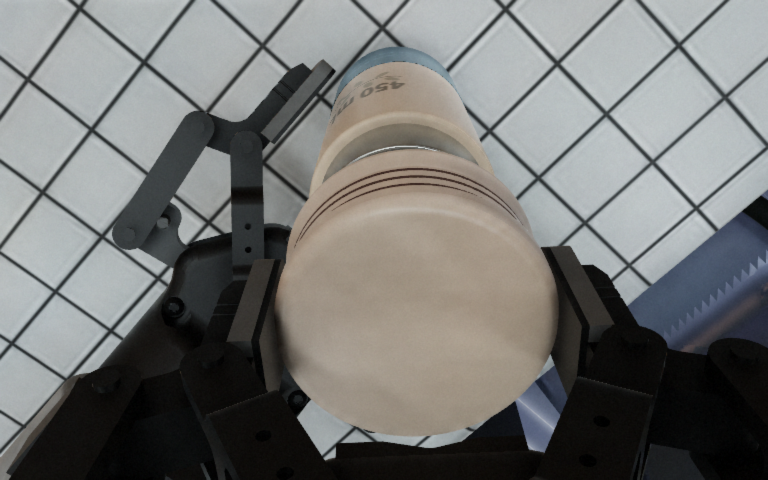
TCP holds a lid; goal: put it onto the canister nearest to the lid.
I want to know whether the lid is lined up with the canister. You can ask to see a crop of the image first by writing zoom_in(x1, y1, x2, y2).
zoom_in(220, 0, 610, 390)
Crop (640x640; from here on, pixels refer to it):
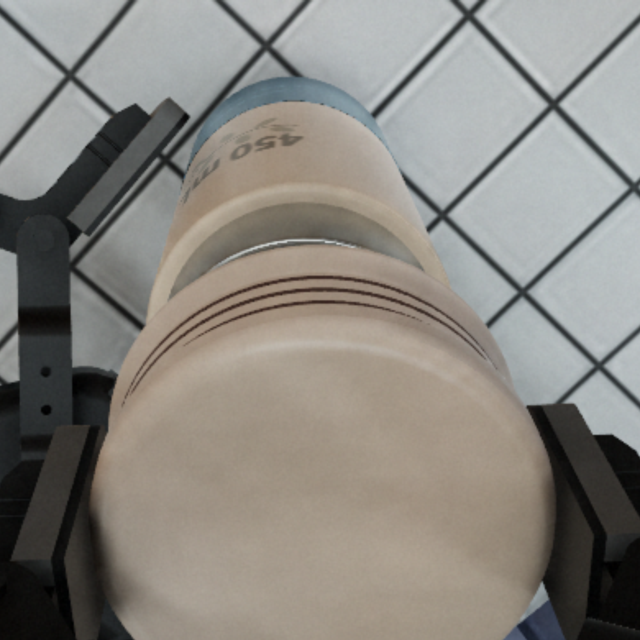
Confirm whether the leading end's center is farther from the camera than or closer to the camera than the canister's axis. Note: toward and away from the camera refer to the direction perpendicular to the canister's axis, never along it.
closer
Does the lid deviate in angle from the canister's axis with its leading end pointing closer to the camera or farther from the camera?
closer
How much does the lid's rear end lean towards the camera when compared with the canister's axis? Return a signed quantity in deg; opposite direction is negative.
-3
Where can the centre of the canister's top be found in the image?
[304, 384]
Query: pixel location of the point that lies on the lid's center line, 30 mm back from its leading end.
[323, 541]
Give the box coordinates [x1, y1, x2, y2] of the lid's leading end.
[109, 243, 515, 600]
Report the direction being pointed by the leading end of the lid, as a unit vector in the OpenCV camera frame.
[-0.02, -0.45, 0.89]
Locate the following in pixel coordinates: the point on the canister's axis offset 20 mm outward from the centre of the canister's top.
[308, 430]
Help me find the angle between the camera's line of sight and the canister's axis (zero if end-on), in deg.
23°
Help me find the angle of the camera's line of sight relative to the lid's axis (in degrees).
29°
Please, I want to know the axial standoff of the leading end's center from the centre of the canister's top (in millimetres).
32 mm
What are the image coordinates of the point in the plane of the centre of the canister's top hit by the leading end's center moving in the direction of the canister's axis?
[307, 361]
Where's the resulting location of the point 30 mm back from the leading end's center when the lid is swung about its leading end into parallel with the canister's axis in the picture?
[320, 531]
